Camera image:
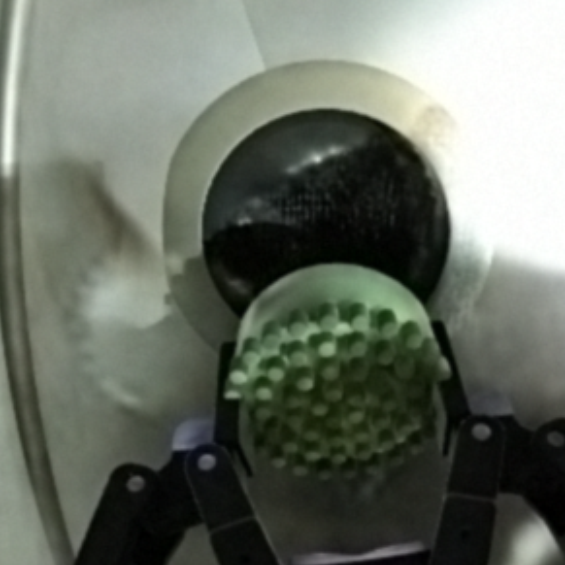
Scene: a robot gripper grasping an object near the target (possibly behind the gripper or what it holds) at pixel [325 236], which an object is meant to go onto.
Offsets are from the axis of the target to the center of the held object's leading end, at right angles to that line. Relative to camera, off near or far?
Far

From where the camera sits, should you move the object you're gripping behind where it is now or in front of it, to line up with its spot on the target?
In front

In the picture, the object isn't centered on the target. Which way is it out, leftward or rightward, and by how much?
Rightward, 3.8 mm

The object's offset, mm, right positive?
3.8 mm

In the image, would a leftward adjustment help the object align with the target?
Yes

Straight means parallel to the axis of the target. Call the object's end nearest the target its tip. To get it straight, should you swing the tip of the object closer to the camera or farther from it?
farther

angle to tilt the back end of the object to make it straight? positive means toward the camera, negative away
+14.2°

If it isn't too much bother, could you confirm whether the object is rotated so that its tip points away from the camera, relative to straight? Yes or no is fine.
No

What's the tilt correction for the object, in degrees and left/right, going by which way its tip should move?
2.3° right

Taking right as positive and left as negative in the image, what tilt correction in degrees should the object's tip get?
2.3°
